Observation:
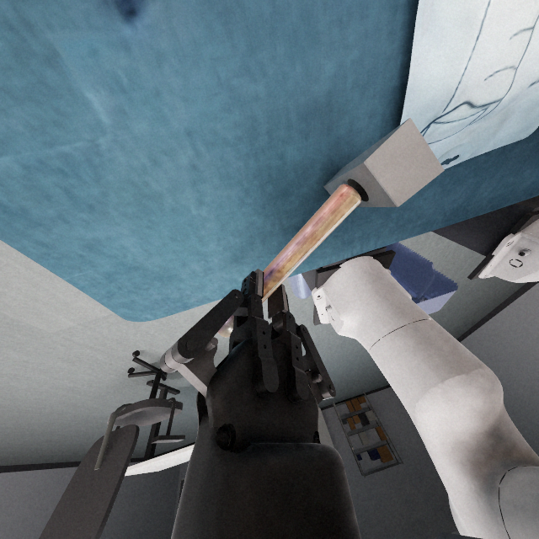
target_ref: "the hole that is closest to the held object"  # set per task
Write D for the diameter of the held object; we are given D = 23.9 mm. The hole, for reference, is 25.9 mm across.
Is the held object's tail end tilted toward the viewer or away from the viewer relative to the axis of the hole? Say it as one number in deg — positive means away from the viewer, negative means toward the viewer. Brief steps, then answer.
If it were straight, the held object would be seen about 74° from end-on
It's seen about 72° from end-on
Its tail end leans 74 - 72 = 2° toward the viewer, so its leading end points away from the viewer
=> -2

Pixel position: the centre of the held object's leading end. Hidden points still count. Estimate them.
x=351, y=192

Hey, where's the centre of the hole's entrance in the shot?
x=357, y=190

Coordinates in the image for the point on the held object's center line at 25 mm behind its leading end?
x=330, y=215

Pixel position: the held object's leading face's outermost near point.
x=355, y=188

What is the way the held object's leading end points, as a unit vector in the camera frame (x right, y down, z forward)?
[0.65, -0.71, -0.28]

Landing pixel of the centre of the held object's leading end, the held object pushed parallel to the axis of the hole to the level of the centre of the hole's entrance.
x=356, y=188

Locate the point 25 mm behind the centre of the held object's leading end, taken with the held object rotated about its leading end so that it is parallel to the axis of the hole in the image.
x=328, y=213
